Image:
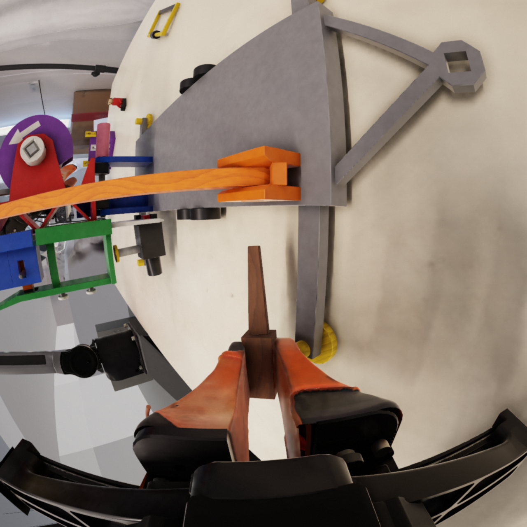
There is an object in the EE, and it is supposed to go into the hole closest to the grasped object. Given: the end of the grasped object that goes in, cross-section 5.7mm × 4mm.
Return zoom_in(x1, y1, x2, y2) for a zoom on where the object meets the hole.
zoom_in(160, 160, 330, 330)
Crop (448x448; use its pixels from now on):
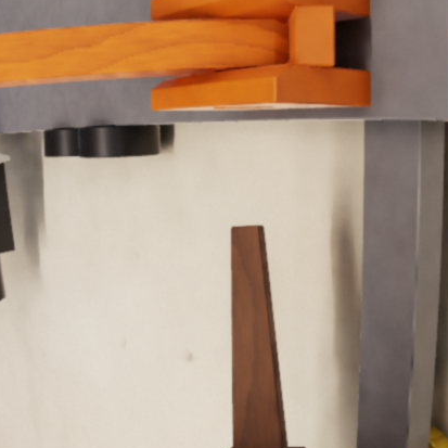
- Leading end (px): [247, 225]
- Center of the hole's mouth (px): [242, 106]
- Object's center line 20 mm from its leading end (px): [254, 344]
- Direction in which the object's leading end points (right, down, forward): [-0.05, -1.00, -0.04]
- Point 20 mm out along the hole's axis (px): [246, 226]
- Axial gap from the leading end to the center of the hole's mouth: 20 mm
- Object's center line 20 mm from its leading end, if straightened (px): [251, 339]
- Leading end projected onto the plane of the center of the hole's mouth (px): [243, 106]
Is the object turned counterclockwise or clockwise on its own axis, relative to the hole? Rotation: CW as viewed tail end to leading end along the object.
Counterclockwise
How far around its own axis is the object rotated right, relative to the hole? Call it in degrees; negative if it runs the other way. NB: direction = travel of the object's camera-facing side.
-15
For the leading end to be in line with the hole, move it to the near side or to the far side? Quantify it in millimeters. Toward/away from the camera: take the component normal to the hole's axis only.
Can't tell exactly from this view: probably between 19 mm to the near side and 5 mm to the far side. A closer look or another angle would help.
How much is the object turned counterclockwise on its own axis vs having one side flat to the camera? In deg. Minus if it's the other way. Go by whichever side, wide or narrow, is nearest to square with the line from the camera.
14
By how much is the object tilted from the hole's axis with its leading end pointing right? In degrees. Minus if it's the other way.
-1
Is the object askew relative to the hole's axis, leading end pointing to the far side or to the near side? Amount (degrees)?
10 degrees to the far side
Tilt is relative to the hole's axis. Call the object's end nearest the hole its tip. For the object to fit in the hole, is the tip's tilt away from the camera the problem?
Yes
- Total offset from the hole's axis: 0 mm
